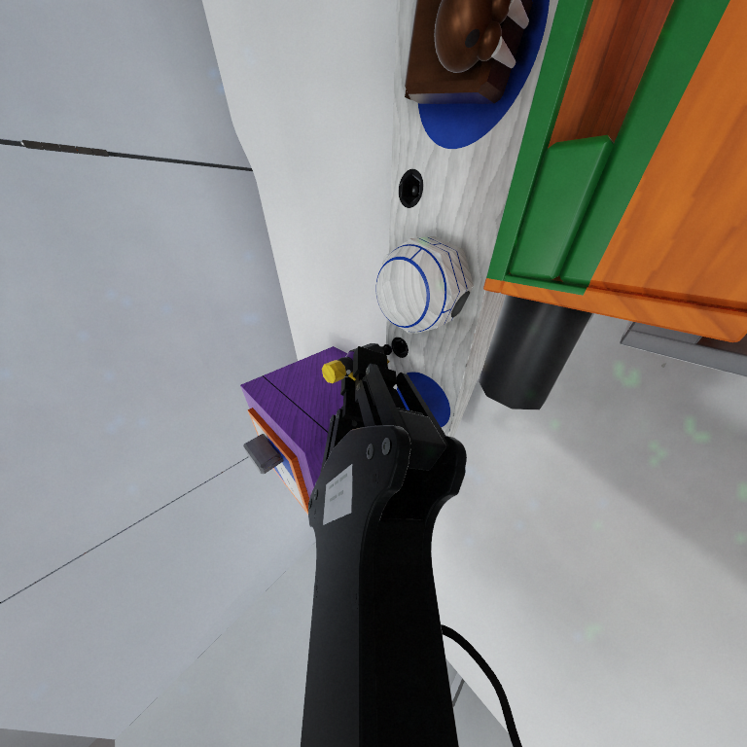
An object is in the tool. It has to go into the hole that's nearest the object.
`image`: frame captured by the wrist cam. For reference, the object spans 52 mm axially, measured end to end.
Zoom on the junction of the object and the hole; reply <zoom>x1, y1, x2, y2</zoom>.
<zoom>330, 300, 430, 400</zoom>
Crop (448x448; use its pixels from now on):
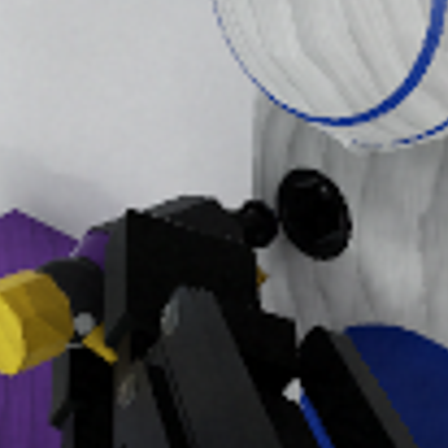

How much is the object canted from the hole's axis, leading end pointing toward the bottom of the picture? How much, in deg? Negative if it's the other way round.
3

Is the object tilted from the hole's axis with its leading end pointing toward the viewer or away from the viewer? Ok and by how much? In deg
away, 7°

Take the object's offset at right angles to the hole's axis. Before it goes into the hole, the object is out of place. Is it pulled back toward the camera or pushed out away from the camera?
Pushed out

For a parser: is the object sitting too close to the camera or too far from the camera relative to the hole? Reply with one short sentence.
It is too far from the camera.
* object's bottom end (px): (266, 220)
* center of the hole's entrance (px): (312, 214)
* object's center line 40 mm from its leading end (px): (67, 302)
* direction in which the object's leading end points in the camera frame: [0.65, -0.32, 0.69]
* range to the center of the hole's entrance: 15.4 cm
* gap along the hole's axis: 1 mm
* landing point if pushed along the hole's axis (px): (272, 217)
